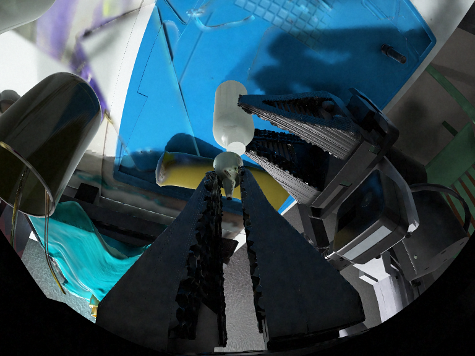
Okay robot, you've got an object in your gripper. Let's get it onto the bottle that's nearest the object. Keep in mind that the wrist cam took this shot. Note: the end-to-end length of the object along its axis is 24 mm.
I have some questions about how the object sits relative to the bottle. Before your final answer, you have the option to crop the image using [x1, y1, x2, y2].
[160, 100, 260, 200]
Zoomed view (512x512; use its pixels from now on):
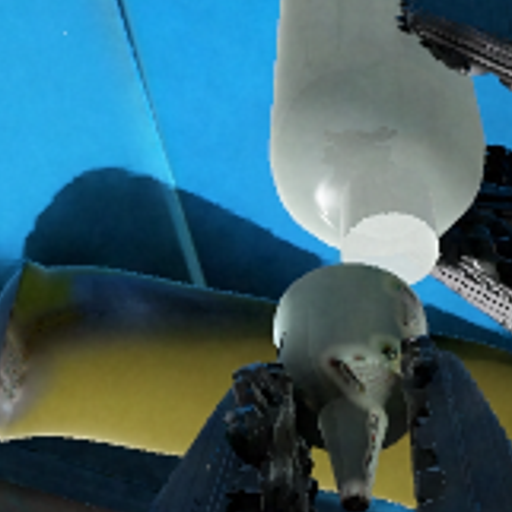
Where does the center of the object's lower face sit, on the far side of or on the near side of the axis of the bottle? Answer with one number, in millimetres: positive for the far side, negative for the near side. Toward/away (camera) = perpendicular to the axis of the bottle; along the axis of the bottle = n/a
-3.7
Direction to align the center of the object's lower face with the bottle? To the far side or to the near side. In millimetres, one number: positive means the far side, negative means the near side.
3.7
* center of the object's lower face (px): (350, 323)
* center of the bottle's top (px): (390, 252)
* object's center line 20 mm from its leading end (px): (353, 470)
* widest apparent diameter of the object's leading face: 151 px
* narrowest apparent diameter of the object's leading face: 117 px
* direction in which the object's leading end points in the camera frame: [-0.04, -0.68, 0.73]
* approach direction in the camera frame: [-0.05, -0.72, 0.69]
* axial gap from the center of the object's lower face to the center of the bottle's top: 15.2 mm
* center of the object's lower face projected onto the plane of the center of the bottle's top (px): (346, 228)
